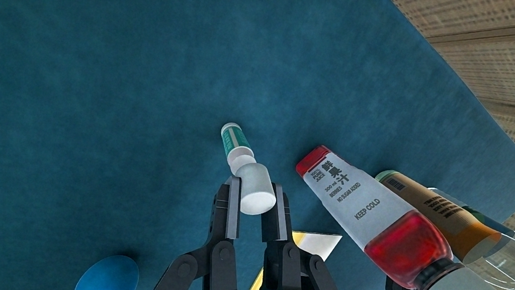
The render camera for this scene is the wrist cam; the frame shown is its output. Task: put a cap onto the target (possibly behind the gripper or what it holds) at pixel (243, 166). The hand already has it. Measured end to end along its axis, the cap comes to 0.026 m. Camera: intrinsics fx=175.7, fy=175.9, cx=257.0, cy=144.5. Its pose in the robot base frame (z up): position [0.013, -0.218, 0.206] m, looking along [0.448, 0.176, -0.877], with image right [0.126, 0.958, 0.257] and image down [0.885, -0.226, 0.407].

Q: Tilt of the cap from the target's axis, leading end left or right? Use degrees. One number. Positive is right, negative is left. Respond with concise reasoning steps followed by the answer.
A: Leading end at (251, 174)
20 mm back along its center line: (255, 196)
If it were straight, that would be at (258, 191)
The difference has a component of 4.4 px left
At about 1.51 px/mm, that's 4.4 / 1.51 = 2.9 mm
Its rear end leans asin(2.9 / 20) = 8° that way, so its leading end points right
=> +8
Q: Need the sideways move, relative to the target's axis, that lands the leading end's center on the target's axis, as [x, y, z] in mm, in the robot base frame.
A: [0.6, -3.4, 0.0]
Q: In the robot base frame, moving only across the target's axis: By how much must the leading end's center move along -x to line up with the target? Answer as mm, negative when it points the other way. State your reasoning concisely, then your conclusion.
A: Move right ≈ -3.4 mm, along [-0.15, 0.99, 0.00]
Move farther from the camera ≈ 0.1 mm, along [0.99, 0.15, 0.00]
x: -3.4 × -0.15 + 0.1 × 0.99 = 0.6 mm
=> -0.6
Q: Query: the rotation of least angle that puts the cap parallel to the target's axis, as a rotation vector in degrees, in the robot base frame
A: [-6, -13, 0]
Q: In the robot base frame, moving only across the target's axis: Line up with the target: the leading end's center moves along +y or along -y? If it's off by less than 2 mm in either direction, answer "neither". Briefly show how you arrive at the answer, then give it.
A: Move right ≈ -3.4 mm, along [-0.15, 0.99, 0.00]
Move farther from the camera ≈ 0.1 mm, along [0.99, 0.15, 0.00]
y: -3.4 × 0.99 + 0.1 × 0.15 = -3.4 mm
=> -y
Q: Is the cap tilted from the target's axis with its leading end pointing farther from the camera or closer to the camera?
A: closer
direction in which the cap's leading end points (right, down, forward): [-0.17, -0.62, 0.77]
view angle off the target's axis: 33°
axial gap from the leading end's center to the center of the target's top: 14.3 mm
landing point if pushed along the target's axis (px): (247, 165)
